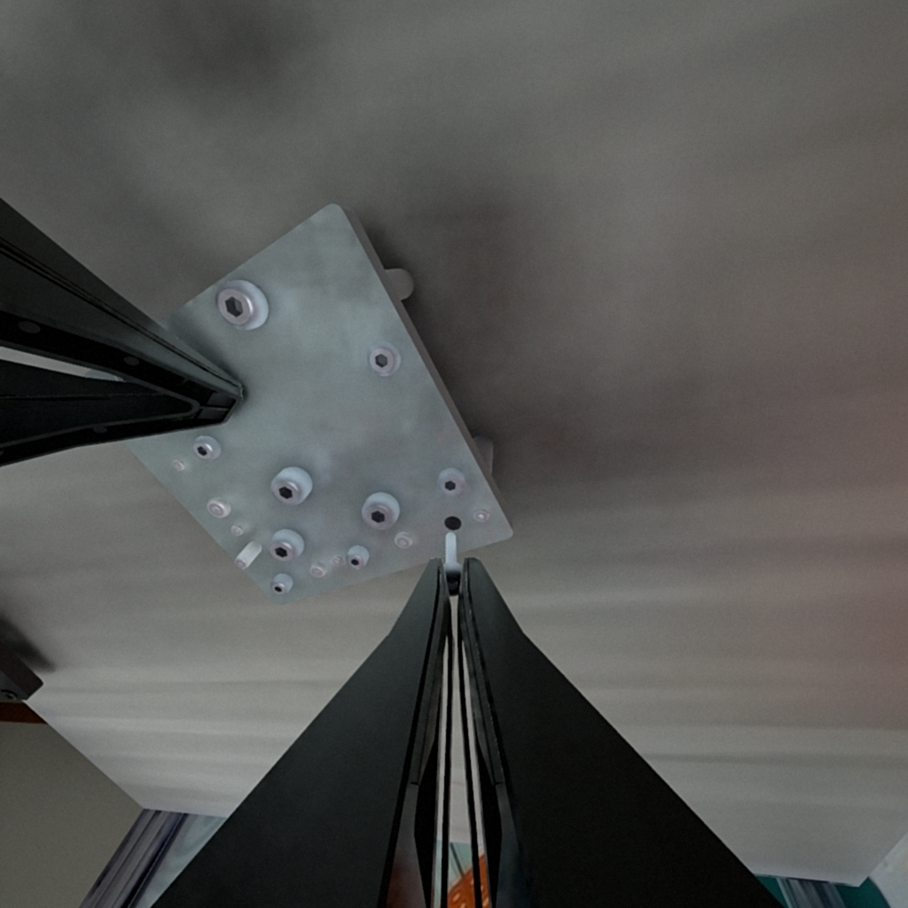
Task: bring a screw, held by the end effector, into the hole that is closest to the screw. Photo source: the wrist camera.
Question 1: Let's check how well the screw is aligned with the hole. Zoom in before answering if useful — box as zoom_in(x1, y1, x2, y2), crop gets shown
zoom_in(370, 480, 510, 620)
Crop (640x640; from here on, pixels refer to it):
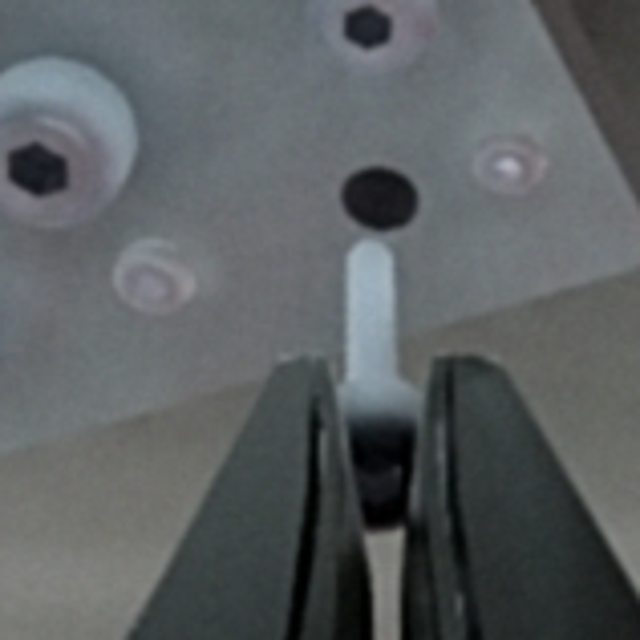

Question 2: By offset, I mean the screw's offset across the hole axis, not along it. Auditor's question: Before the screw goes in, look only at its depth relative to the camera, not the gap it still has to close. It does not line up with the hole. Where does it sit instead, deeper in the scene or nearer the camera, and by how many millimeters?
Nearer the camera, 2.8 mm

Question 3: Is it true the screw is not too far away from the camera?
Yes

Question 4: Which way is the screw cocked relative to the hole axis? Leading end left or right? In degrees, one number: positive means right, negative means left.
-6

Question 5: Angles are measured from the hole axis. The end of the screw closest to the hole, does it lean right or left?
It leans left.

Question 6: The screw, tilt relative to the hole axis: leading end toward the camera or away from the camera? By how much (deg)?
Away, 14°

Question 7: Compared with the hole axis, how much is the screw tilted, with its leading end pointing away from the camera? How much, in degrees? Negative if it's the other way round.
14
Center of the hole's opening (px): (379, 199)
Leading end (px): (369, 256)
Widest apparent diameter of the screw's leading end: 46 px
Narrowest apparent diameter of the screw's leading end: 42 px
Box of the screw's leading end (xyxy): [346, 235, 392, 277]
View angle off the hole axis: 39°
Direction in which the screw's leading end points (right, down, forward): [-0.02, -0.25, 0.97]
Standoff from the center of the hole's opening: 10.1 mm
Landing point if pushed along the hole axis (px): (386, 171)
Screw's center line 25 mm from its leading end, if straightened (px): (316, 532)
